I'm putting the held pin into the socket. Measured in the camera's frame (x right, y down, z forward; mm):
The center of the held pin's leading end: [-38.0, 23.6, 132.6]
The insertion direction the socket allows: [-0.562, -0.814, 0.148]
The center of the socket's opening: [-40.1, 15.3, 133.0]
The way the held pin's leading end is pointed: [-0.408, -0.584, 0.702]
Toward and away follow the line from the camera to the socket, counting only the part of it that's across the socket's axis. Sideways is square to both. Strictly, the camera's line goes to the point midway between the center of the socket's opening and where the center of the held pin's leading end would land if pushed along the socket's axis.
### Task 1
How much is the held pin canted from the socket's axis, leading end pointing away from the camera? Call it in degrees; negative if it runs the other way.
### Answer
35
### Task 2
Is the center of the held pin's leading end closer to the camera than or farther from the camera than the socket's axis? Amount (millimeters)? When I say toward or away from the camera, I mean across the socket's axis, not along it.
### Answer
farther, 2 mm
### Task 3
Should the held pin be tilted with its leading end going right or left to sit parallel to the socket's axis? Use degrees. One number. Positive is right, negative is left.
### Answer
-10
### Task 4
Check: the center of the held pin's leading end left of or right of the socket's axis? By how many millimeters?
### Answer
left, 3 mm
